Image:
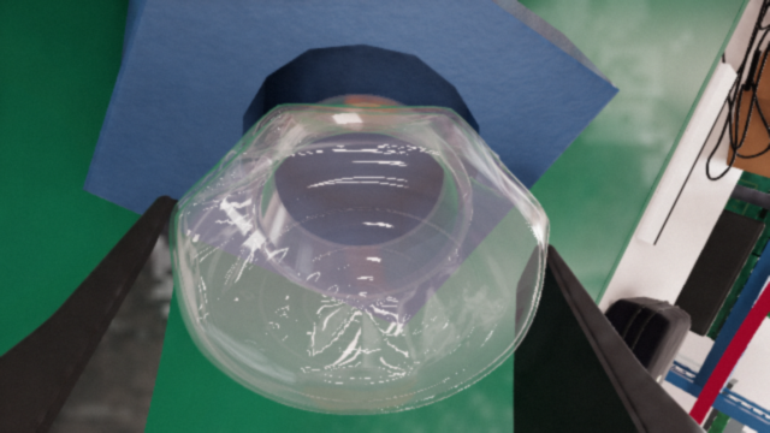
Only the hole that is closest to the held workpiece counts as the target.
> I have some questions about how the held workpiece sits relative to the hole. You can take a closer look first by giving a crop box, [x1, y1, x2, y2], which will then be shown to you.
[120, 0, 530, 410]
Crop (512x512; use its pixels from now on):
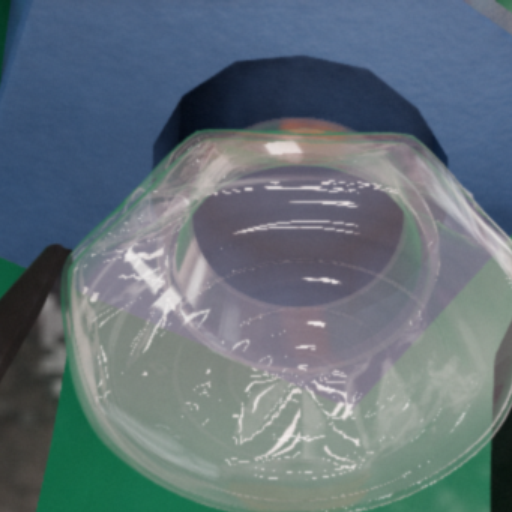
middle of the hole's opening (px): (299, 205)
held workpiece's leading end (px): (299, 223)
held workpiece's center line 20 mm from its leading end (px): (300, 286)
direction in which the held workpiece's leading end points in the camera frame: [-0.05, -0.57, 0.82]
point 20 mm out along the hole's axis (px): (293, 262)
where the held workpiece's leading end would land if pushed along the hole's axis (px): (300, 205)
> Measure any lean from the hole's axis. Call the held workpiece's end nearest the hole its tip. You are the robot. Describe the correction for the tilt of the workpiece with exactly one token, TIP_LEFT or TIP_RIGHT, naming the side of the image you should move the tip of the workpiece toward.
TIP_RIGHT
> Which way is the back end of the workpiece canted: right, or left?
It's canted right.
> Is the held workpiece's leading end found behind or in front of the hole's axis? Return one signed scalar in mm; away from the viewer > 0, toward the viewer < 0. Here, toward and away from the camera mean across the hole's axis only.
-0.1
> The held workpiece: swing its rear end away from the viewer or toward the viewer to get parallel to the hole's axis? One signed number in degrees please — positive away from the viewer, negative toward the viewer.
1
